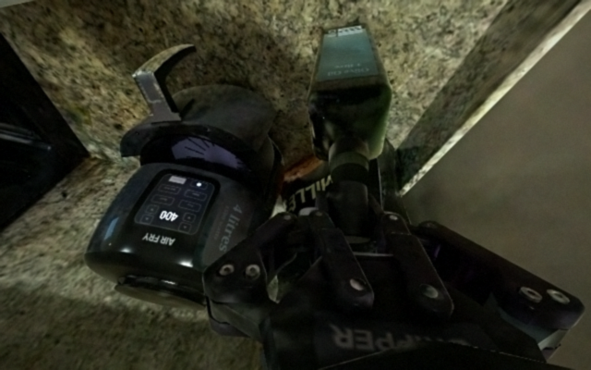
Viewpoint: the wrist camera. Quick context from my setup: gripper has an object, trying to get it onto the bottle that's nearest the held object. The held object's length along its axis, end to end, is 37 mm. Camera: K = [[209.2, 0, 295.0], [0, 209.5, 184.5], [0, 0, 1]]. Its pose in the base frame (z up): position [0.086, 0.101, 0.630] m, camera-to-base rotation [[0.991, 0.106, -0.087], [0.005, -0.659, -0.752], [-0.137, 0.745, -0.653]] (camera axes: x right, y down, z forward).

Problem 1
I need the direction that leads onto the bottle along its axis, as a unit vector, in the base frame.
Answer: [0.00, 0.00, -1.00]
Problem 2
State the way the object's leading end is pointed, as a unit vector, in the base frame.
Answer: [-0.07, 0.30, -0.95]
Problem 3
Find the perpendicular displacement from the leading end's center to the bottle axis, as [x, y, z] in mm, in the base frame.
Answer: [1.6, 8.3, 0.0]
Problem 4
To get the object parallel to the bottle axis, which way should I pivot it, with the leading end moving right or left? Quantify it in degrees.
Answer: 0°
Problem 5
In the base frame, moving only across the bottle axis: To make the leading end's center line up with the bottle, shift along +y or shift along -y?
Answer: +y
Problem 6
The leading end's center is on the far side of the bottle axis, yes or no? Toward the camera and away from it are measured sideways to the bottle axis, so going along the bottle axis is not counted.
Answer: Yes
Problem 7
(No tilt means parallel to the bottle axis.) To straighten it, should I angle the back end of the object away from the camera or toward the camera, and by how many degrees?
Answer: Toward the camera, 18 degrees
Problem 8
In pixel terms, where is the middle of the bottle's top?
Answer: [349, 176]
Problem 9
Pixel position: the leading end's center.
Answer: [345, 189]
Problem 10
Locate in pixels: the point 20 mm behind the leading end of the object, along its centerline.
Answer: [346, 215]
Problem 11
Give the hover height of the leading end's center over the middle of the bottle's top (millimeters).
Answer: 5.5 mm
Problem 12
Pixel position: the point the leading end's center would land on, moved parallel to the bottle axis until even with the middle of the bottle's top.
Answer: [345, 183]
